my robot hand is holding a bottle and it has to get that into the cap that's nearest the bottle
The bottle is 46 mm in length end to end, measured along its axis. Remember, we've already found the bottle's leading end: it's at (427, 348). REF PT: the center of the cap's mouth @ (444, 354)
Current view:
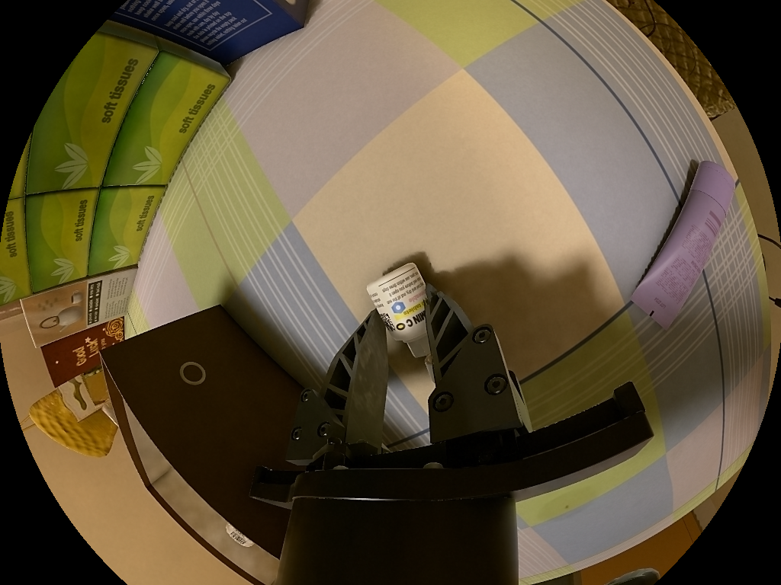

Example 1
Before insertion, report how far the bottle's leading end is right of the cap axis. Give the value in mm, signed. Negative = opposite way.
-7.8

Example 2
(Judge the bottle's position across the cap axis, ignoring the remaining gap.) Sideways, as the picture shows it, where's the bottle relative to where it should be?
Too far left

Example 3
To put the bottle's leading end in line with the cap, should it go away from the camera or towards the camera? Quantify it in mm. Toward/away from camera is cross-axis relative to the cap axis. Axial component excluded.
1.2 mm towards

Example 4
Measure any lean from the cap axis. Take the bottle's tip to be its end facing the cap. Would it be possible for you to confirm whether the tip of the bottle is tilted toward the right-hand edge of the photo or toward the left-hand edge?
It is tilted toward the right-hand edge.

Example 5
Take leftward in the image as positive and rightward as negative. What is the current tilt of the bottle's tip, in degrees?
-8°

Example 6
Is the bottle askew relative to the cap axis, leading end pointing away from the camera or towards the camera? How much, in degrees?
1 deg towards

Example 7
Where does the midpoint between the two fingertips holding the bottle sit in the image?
(404, 296)

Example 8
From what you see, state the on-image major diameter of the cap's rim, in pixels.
36

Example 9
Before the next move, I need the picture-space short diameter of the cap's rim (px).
13

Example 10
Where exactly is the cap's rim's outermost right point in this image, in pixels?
(461, 348)

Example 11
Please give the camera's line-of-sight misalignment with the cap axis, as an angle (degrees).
68

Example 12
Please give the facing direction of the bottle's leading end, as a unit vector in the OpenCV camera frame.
[0.46, 0.89, 0.07]

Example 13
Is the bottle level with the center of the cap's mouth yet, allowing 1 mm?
no

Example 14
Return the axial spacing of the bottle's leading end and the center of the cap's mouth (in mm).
5.7

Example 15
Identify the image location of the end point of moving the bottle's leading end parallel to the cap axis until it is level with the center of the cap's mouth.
(430, 358)

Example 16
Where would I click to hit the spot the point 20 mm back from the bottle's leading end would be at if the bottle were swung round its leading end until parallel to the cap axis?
(416, 314)

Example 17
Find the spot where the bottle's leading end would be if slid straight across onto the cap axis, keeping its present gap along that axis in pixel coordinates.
(441, 344)
